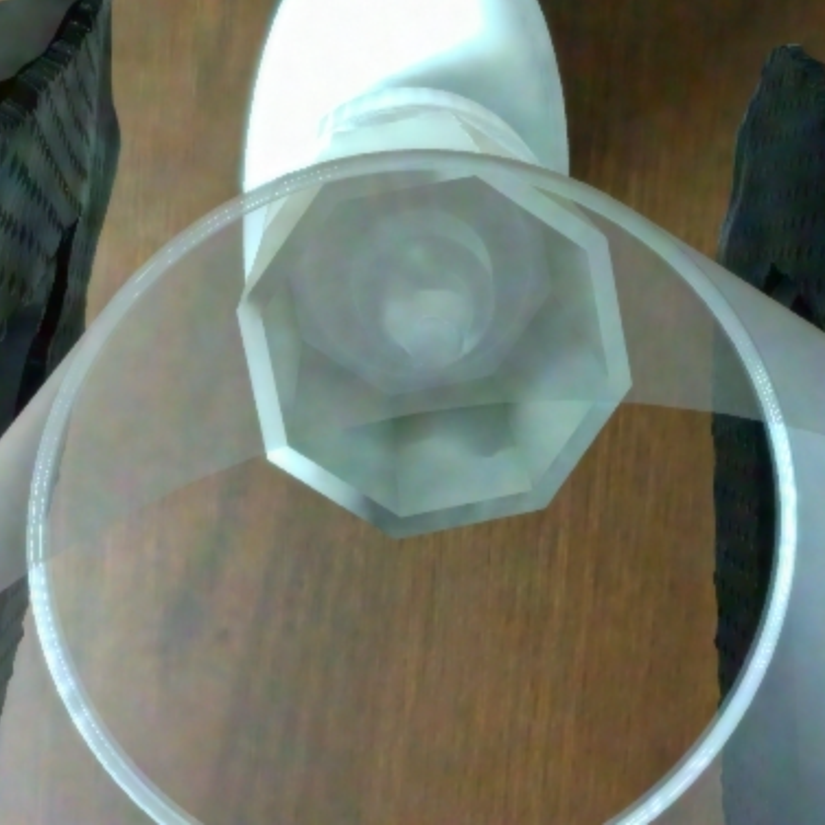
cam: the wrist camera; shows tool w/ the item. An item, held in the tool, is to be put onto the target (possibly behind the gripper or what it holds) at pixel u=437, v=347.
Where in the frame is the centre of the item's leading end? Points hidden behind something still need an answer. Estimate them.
[422, 532]
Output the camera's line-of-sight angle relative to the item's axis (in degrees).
21
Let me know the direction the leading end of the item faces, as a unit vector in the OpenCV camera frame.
[-0.09, -0.06, 0.99]
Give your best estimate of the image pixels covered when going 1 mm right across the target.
15.7
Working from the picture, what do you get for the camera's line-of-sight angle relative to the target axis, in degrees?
16
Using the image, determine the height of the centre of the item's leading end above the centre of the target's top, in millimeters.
31.7
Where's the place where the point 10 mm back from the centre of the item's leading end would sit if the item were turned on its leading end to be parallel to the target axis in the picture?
[437, 656]
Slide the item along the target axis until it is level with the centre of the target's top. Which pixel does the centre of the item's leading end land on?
[396, 328]
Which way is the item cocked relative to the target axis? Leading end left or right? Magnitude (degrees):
1° left
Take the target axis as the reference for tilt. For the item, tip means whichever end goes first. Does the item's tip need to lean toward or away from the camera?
It needs to lean toward the camera.
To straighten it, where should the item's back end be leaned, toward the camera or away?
It should be leaned away from the camera.
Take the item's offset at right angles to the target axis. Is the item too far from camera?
No
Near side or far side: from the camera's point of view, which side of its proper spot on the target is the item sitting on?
Near side
